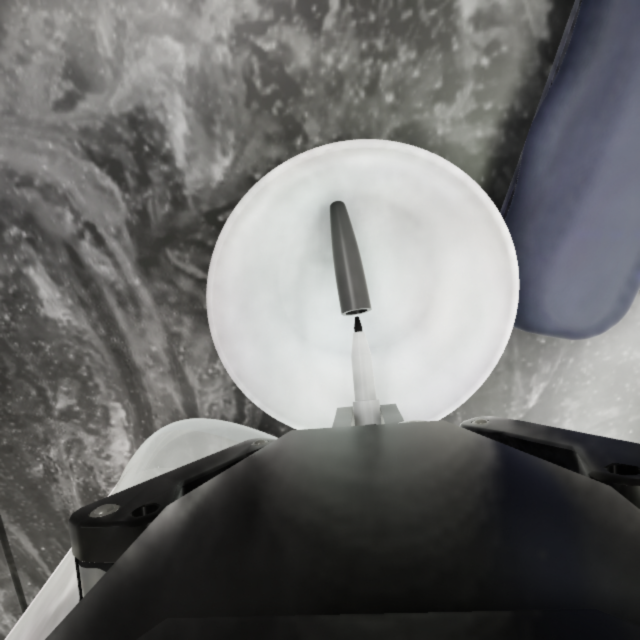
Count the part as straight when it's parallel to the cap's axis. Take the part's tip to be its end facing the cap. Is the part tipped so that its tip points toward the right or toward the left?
Its tip points toward the right.

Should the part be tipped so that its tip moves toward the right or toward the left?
Its tip should move toward the left.
